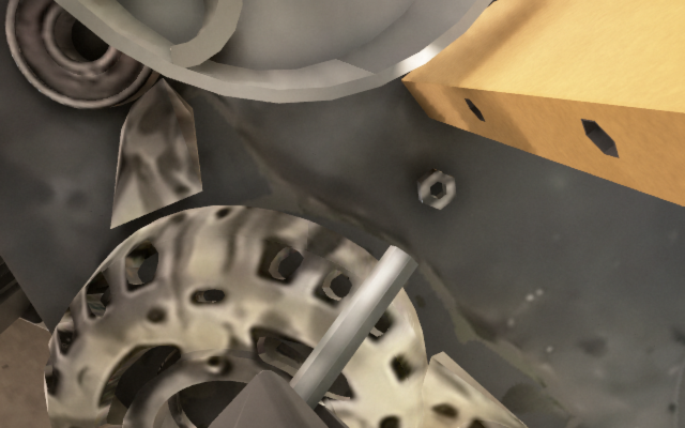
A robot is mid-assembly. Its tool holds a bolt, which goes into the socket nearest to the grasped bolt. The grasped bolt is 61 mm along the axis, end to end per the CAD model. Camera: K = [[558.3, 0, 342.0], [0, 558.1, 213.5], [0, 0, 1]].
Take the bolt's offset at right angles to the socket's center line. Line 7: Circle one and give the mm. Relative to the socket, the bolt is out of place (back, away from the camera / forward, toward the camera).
Back, away from the camera, 1.8 mm
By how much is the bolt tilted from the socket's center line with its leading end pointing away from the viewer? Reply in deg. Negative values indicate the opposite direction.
12
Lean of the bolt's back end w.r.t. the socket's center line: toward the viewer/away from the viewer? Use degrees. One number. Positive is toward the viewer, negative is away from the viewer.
12
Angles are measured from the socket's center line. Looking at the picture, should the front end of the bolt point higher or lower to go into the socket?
lower
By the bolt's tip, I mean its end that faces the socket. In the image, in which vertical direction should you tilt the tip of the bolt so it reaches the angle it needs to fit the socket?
Down
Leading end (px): [404, 255]
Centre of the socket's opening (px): [599, 138]
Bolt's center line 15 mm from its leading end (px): [347, 332]
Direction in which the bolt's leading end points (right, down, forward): [0.60, -0.78, 0.16]
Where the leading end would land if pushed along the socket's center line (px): [575, 117]
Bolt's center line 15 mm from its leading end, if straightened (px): [331, 313]
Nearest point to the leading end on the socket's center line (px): [422, 278]
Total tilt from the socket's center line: 19 degrees
